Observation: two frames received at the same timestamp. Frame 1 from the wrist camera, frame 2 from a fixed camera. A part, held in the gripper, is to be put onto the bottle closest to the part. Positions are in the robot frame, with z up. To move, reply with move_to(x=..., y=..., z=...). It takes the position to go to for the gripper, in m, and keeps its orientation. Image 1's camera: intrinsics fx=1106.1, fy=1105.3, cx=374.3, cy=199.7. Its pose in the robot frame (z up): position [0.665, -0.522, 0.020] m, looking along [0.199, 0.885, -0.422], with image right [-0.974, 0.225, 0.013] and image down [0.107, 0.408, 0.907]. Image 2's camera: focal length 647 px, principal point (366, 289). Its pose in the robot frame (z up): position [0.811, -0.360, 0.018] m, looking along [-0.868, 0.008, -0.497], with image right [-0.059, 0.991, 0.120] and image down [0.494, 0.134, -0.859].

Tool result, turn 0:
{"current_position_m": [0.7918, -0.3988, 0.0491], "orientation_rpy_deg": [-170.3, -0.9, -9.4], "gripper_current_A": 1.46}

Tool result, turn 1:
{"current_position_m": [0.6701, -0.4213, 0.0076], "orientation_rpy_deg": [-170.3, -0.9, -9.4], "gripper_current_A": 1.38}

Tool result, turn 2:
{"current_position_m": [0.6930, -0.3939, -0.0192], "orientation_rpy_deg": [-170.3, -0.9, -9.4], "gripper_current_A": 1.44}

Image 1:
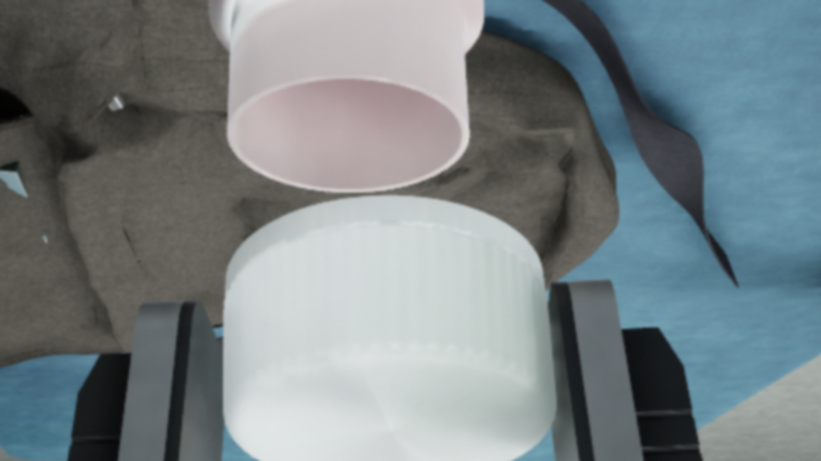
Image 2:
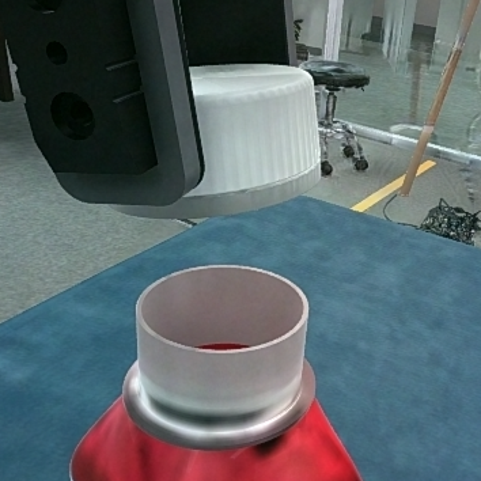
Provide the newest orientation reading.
[-170.3, -0.9, -9.4]

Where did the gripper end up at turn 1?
[0.6701, -0.4213, 0.0076]

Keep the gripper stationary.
move_to(x=0.6930, y=-0.3939, z=-0.0192)
